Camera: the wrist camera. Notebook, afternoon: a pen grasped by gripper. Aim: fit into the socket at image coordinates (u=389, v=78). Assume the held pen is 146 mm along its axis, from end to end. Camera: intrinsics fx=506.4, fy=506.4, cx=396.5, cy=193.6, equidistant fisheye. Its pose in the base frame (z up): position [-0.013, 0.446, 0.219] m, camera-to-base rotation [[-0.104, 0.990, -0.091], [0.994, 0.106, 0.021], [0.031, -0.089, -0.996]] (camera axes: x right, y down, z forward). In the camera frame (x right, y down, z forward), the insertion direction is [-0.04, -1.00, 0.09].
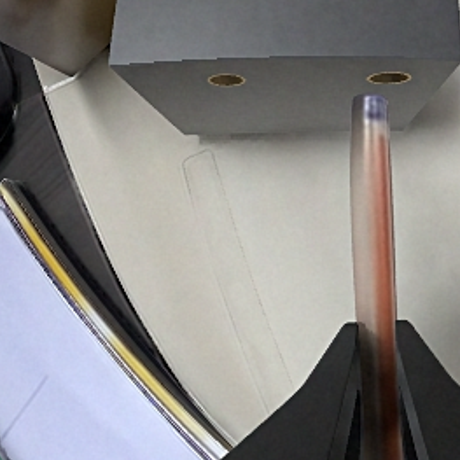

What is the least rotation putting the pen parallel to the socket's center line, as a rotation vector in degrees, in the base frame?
[-1, 10, 0]
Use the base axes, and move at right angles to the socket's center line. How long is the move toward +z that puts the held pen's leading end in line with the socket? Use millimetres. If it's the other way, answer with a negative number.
-17.1
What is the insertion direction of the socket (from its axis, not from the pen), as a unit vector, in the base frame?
[-0.99, -0.15, 0.00]
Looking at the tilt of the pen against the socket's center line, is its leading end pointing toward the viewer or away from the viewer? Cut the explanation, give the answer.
Away
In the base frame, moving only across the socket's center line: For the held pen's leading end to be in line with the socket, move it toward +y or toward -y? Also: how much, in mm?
+y, 5.7 mm
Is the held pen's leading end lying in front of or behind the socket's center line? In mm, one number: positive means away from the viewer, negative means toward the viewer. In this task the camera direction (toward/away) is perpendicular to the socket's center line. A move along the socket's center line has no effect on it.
-17.1
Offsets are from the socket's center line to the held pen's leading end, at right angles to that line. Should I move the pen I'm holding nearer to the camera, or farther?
I should move it farther.
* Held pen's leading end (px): [369, 100]
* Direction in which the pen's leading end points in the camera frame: [-0.04, -0.97, 0.26]
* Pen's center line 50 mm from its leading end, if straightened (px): [377, 295]
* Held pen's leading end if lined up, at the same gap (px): [390, 115]
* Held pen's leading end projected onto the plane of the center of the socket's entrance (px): [368, 59]
